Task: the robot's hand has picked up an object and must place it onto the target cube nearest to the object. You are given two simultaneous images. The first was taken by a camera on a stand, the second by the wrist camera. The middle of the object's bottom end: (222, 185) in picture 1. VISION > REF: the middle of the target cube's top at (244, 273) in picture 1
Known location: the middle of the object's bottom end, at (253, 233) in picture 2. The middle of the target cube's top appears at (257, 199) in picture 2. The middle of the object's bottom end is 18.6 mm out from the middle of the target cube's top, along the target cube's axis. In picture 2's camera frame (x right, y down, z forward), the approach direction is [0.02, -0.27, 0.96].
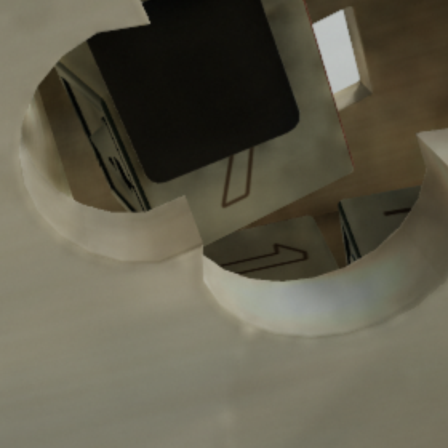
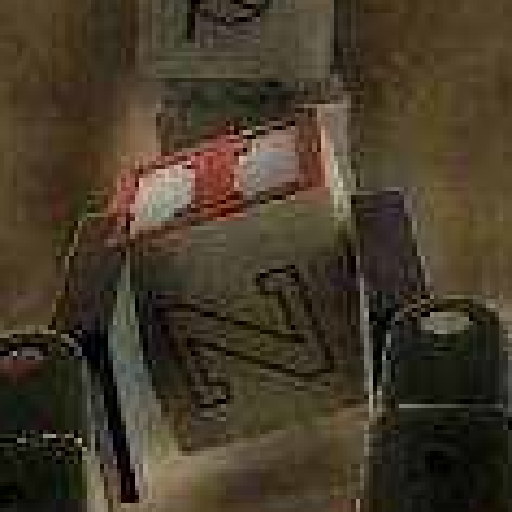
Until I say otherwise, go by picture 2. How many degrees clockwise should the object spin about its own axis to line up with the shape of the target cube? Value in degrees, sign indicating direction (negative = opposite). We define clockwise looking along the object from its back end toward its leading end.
16

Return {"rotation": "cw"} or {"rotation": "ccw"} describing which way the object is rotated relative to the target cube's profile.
{"rotation": "ccw"}

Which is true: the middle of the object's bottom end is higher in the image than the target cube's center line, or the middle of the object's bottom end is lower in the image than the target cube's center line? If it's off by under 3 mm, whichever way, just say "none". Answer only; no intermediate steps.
none

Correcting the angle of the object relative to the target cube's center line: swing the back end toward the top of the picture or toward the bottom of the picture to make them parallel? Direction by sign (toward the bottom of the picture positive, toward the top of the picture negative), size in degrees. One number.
-7

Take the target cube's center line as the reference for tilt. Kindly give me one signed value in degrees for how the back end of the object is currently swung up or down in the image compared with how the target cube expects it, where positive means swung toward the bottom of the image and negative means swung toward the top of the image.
+7°

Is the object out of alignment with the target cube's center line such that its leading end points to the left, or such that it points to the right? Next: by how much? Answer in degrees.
1° left
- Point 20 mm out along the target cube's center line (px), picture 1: (222, 178)
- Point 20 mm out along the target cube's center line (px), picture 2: (254, 234)
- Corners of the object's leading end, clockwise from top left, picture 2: (119, 169), (317, 105), (382, 295), (194, 352)
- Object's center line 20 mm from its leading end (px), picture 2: (251, 293)
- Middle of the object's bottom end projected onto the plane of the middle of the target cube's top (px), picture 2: (256, 201)
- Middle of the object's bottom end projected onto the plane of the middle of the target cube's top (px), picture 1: (242, 273)

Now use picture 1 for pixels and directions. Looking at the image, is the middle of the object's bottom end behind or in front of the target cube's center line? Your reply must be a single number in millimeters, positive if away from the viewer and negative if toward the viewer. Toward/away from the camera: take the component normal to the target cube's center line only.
0.2

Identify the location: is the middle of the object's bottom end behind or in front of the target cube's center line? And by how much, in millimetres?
0.2 mm behind
